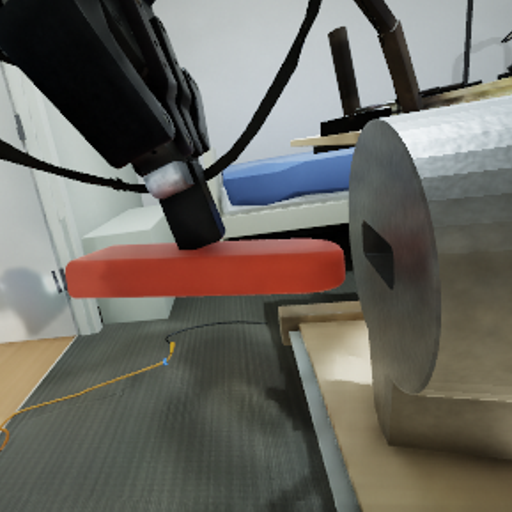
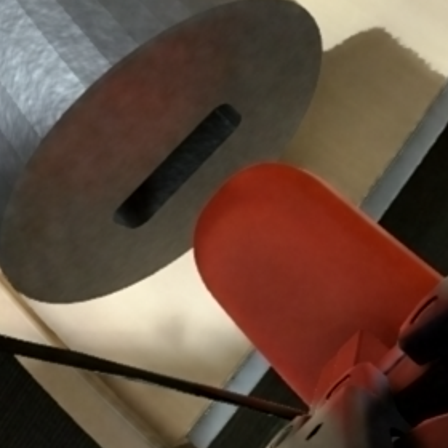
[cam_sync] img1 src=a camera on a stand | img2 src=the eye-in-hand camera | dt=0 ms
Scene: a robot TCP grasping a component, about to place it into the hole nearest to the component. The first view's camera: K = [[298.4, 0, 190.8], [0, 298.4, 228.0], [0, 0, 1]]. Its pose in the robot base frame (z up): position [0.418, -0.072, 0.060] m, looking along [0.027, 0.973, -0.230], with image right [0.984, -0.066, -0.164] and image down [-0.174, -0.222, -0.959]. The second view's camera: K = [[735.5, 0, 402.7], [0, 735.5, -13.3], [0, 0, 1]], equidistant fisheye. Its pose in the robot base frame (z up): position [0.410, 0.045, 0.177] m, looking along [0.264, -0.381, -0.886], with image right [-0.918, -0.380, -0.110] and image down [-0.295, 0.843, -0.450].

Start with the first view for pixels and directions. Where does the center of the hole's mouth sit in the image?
[375, 250]

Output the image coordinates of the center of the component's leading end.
[343, 261]

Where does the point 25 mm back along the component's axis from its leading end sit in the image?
[278, 263]

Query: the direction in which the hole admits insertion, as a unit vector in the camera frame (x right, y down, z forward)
[0.95, -0.09, -0.30]

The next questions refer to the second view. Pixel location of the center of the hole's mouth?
[178, 168]

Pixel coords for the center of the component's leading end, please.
[224, 194]

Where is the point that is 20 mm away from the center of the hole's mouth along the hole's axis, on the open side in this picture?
[231, 224]

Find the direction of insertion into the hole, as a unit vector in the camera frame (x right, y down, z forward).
[-0.74, -0.56, 0.38]

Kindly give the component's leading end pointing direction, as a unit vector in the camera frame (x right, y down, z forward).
[-0.73, -0.56, 0.40]

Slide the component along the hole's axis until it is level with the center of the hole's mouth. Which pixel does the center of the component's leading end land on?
[192, 159]

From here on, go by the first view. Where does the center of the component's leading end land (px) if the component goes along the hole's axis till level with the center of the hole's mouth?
[378, 259]

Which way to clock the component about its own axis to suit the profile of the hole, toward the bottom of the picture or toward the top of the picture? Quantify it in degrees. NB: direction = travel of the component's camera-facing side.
Down, 8 deg

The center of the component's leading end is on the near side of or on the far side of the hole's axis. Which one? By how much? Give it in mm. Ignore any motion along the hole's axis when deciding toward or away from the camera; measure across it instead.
Near side, 2.5 mm

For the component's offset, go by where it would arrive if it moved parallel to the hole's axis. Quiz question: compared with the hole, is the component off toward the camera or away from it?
Toward it

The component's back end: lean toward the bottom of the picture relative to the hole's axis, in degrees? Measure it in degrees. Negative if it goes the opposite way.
-1

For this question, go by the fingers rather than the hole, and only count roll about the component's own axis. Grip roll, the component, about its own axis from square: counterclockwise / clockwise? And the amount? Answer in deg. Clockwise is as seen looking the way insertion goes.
Counterclockwise, 2 deg

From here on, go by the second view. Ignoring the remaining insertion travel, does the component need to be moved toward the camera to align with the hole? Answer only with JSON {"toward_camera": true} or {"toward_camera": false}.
{"toward_camera": true}
